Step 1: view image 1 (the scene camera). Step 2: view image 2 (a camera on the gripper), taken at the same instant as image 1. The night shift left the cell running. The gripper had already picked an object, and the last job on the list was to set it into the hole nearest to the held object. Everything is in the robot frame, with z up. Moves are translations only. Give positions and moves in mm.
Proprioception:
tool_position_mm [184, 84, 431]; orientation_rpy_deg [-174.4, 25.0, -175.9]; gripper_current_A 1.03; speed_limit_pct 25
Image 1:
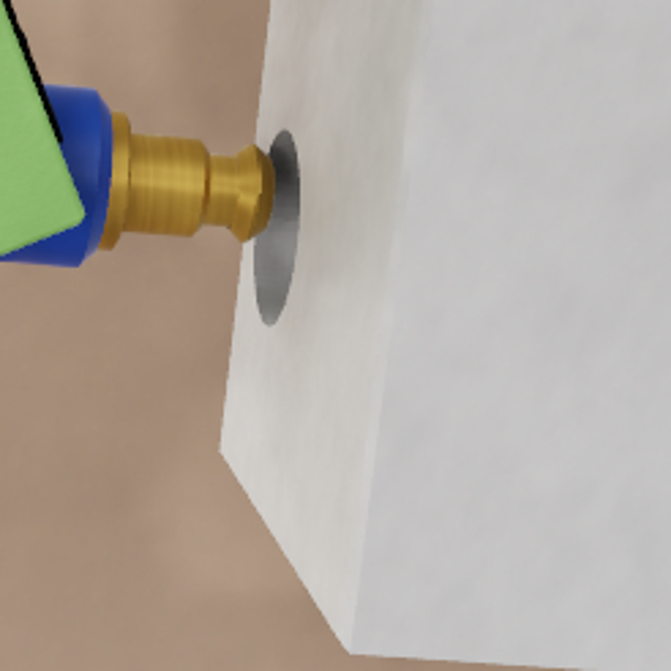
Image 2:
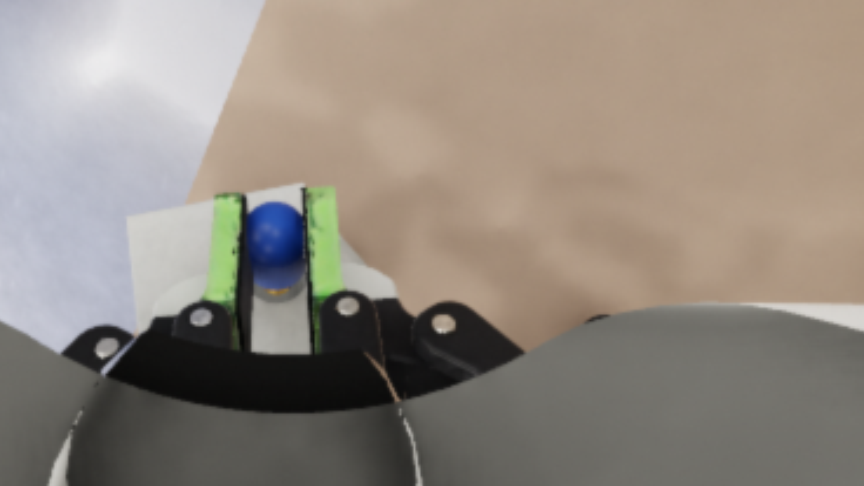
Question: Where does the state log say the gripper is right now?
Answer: [184, 84, 431]
